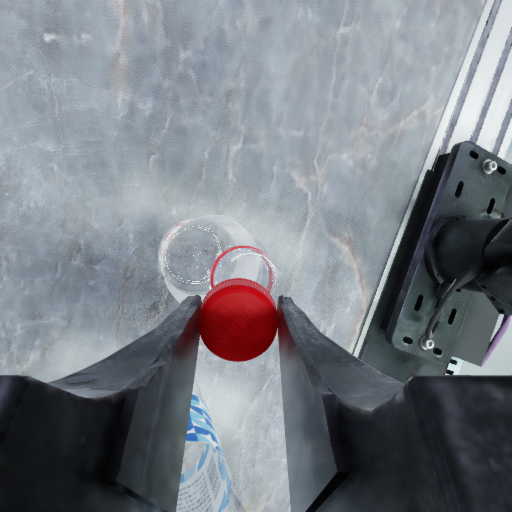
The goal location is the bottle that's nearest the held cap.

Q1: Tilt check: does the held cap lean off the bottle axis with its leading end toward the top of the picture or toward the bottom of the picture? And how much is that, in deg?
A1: up, 4°

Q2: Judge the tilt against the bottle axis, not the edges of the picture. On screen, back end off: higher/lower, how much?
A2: Lower, 4°

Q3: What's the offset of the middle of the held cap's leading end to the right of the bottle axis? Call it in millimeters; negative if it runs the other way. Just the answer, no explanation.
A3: -7.7

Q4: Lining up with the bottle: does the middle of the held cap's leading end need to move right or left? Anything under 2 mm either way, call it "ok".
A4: right

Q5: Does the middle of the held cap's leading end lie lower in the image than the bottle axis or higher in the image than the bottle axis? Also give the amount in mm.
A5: lower, 10.9 mm

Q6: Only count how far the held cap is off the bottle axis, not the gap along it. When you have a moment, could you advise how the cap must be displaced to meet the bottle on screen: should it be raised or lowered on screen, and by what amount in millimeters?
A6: Raised, 10.9 mm

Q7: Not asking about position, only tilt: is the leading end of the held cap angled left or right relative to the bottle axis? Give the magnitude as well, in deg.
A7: right, 14°

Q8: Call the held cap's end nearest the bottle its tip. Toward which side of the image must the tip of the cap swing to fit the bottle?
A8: Left
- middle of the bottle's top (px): (250,281)
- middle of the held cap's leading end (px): (238,315)
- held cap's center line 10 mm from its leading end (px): (238,324)
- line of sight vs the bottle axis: 17°
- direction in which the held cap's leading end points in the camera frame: [-0.04, -0.15, 0.99]
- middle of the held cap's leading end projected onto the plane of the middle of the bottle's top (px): (231,309)
